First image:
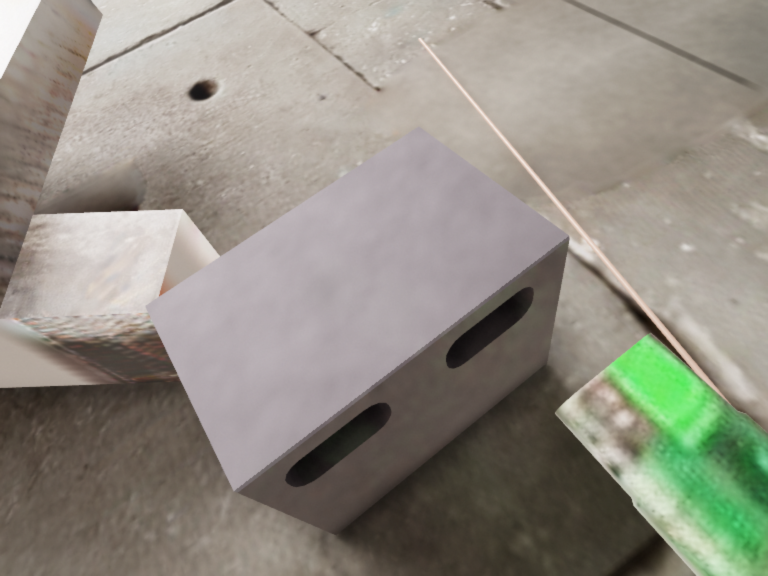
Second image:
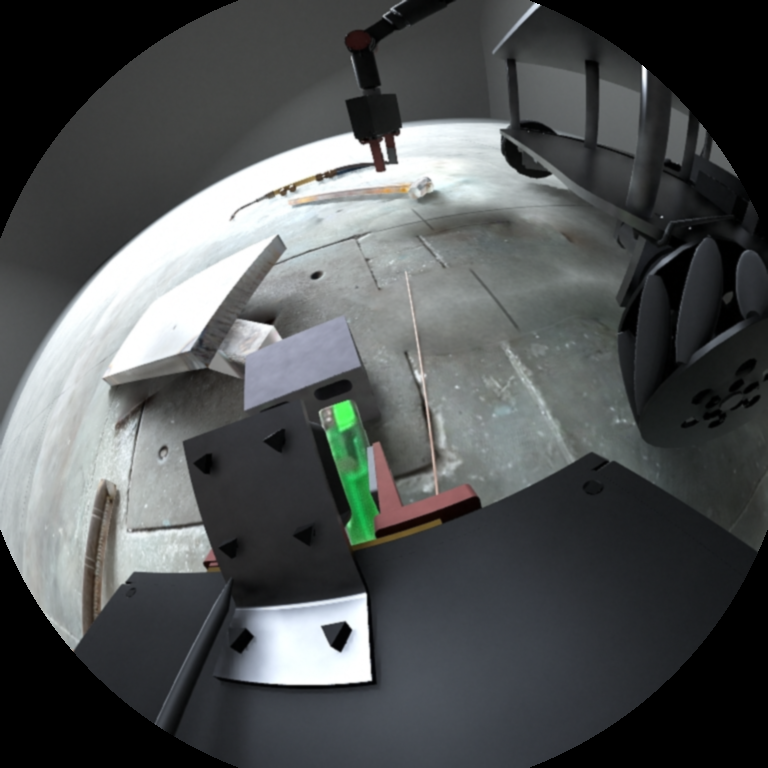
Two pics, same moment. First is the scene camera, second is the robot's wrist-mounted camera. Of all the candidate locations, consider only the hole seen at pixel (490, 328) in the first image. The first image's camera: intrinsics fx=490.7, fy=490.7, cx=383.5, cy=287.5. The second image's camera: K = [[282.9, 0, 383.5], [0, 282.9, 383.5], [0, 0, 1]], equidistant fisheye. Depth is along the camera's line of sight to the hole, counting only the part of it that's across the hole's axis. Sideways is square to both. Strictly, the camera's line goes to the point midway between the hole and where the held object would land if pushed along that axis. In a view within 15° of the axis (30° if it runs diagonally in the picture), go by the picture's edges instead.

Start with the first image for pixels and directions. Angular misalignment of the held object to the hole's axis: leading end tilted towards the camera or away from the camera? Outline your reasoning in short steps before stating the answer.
If it were straight, the held object would be seen about 81° from end-on
It's seen about 87° from end-on
Its back end leans 87 - 81 = 6° away from the camera, so its leading end points towards the camera
So: Towards

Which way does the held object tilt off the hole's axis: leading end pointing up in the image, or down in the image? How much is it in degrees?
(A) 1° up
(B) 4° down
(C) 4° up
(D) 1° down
C

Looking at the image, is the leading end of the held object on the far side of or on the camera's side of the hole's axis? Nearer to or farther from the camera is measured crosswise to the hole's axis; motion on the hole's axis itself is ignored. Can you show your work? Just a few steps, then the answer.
The first image: leading end at (602,373), hole at (490,328)
The second image: leading end at (337,408), hole at (333,390)
Let g be the gap along the axis, d the offset away from the first image's camera, and s the offset downward in the first image
s ≈ -8.5 mm
In the first image it looks 19.0 mm out along the axis: 0.93 g + 0.36 d + 0.01 s = 19.0
In the second image it looks 0.0 mm across the axis (right is positive): 0.53 d - 0.85 s = 0.0
Solving: g = 25.8 mm, d = -13.6 mm
So: Camera's side

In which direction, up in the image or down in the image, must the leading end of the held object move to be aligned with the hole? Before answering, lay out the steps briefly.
Leading end at (602,373), hole at (490,328)
Gap along the axis ≈ 25.5 mm
Pushed straight in, it lands at (501,283)
Its miss has a component of 39.6 px up in the image
Scale that way ≈ 4.67 px/mm
Offset = 39.6 / 4.67 = 8.5 mm
So: Down
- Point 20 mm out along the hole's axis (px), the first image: (557,392)
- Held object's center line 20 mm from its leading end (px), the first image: (700,470)
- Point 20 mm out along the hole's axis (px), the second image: (339,415)
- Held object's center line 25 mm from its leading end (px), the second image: (348,449)
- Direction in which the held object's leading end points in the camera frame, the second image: [-0.30, -0.83, 0.48]
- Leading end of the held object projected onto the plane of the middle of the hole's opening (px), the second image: (329,374)
